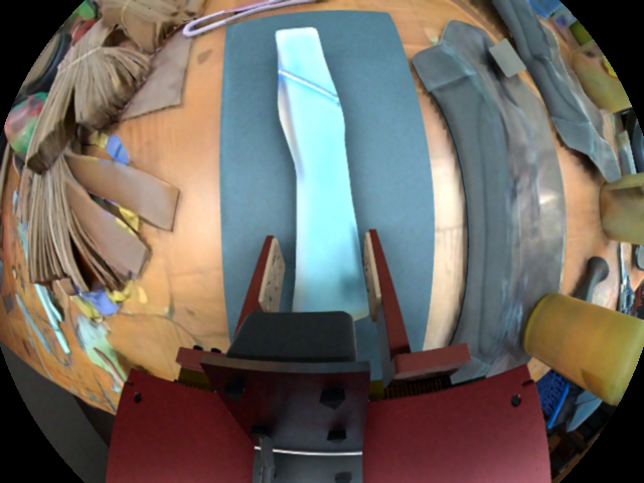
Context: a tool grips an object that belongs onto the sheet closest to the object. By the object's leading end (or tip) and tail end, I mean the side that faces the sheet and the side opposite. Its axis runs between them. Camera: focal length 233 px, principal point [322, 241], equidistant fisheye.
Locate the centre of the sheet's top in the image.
[319, 250]
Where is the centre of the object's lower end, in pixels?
[323, 222]
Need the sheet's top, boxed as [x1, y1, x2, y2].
[227, 14, 402, 450]
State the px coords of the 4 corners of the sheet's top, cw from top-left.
[227, 20], [401, 14], [402, 447], [249, 450]
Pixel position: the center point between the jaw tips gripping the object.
[322, 249]
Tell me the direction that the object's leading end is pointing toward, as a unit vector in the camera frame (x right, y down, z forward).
[0.08, -0.19, 0.98]
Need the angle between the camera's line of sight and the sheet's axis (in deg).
7
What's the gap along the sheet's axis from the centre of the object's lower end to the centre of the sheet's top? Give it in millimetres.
Can't tell exactly when looking along the axis: about 10 to 25 mm. A look from the side would help.
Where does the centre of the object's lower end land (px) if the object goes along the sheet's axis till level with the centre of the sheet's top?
[323, 222]
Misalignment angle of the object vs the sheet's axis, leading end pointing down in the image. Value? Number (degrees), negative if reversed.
-6
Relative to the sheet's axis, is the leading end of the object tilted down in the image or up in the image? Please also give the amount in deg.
6° up
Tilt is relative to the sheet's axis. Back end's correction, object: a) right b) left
a
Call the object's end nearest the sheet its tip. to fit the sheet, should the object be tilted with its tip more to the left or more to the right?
left
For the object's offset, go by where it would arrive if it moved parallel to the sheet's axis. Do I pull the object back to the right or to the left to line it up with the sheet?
left
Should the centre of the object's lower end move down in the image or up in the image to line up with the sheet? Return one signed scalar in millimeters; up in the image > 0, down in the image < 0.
-16.8
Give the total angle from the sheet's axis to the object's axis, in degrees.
8
